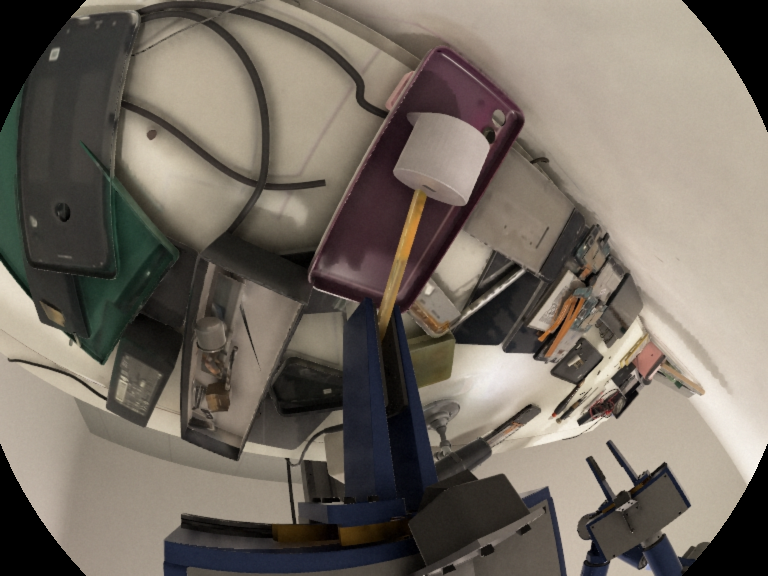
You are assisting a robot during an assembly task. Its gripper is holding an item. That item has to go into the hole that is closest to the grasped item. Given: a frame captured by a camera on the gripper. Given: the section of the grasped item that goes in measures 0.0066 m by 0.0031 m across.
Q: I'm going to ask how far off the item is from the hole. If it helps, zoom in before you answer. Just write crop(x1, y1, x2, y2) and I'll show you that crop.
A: crop(360, 170, 460, 270)
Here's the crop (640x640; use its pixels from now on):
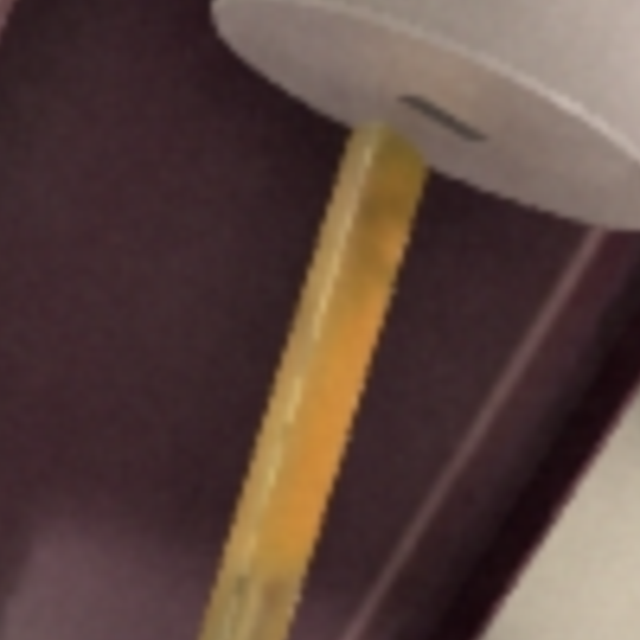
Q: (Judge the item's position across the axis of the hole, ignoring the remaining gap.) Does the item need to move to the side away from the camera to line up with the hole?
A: No
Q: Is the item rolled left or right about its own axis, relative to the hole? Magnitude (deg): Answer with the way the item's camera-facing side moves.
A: Hard to tell from this view: somewhere between 16 deg left and 18 deg right. I'd look again from closer, or from another side.
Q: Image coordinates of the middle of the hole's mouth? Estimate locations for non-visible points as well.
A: x=444, y=118
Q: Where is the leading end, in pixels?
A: x=394, y=135
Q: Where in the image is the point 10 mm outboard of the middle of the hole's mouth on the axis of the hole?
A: x=389, y=239
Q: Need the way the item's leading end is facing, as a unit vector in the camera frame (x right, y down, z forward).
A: [0.30, -0.95, -0.03]
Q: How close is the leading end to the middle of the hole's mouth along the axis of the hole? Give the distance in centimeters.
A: 0.15 cm
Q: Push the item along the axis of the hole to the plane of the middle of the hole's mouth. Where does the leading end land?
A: x=401, y=118
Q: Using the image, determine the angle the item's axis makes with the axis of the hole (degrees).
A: 10 deg
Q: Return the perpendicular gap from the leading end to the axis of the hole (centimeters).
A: 0.64 cm
